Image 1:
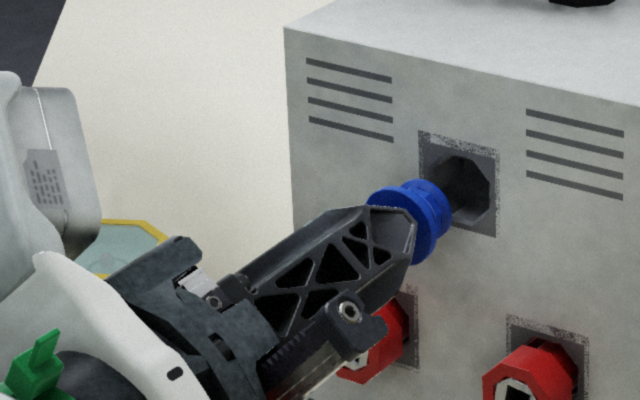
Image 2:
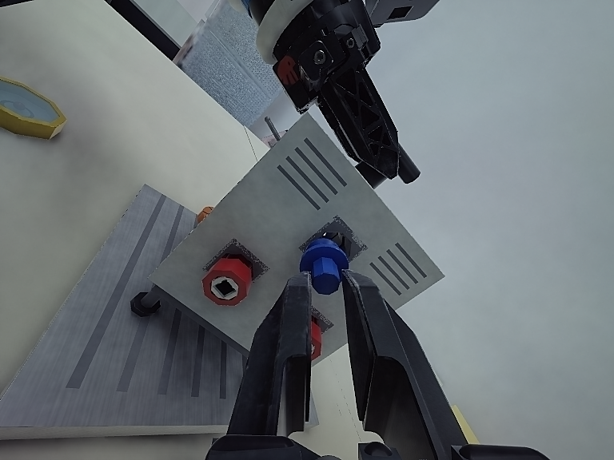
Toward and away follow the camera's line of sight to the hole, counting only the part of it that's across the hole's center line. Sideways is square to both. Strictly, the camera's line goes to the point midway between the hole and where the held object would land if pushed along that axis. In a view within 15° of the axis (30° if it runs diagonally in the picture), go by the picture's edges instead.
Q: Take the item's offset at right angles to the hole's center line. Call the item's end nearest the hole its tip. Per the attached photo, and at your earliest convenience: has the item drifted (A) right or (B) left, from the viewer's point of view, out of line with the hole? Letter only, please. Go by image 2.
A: B
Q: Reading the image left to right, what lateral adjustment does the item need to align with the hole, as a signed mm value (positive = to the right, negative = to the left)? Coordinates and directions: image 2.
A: +5.7 mm
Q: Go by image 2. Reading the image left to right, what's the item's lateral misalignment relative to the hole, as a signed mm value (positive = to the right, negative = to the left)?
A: -5.7 mm
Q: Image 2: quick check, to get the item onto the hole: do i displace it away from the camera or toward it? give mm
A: away from the camera, 2.8 mm
